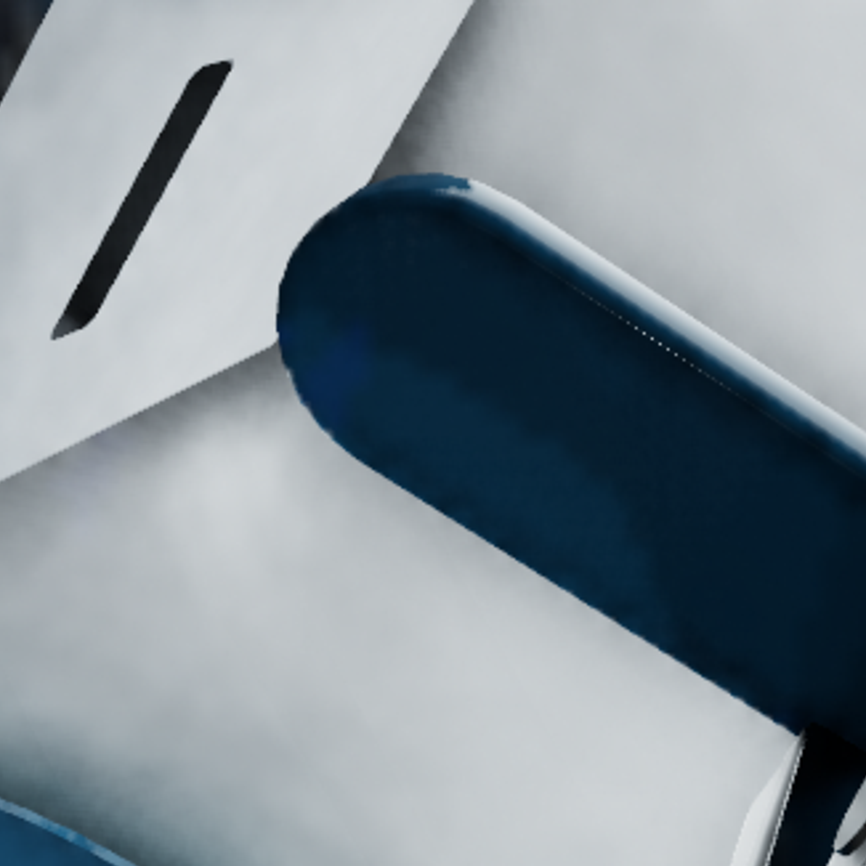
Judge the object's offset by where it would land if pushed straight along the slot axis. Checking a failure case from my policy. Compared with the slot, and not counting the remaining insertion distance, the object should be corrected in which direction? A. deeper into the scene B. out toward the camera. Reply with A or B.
A

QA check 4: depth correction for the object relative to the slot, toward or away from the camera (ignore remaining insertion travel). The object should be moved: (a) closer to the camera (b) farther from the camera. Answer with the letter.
b

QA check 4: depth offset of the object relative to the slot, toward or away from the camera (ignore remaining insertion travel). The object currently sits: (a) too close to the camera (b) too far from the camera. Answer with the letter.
a

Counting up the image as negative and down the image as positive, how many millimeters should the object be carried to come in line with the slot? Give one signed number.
+2.2 mm

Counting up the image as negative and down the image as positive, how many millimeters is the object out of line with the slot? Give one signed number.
-2.2 mm

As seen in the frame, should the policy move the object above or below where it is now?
Below

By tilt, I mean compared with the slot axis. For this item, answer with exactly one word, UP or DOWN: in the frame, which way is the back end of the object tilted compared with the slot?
UP

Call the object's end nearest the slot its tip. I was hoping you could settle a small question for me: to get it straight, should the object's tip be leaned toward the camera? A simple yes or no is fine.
No

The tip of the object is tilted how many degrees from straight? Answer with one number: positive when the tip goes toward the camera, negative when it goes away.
+5°
